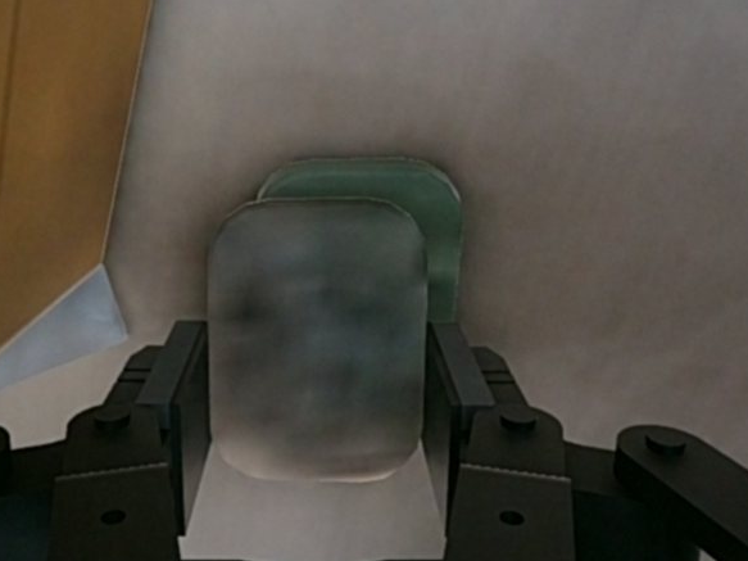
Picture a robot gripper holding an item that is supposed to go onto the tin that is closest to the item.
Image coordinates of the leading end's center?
(316, 339)

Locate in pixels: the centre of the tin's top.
(355, 295)

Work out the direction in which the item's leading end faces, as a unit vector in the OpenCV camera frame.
[-0.01, -0.19, 0.98]

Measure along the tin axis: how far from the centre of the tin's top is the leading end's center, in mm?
10.5 mm

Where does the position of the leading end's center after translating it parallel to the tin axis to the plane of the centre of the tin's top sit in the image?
(317, 306)

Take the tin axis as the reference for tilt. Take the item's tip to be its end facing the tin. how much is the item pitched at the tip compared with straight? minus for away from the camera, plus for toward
-17°

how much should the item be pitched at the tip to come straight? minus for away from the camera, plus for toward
+17°

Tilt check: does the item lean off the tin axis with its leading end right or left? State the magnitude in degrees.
left, 1 degree

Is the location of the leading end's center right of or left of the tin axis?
left

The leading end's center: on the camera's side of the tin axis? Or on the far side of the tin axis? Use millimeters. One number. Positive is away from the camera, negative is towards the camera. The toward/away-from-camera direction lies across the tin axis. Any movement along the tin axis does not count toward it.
2.6
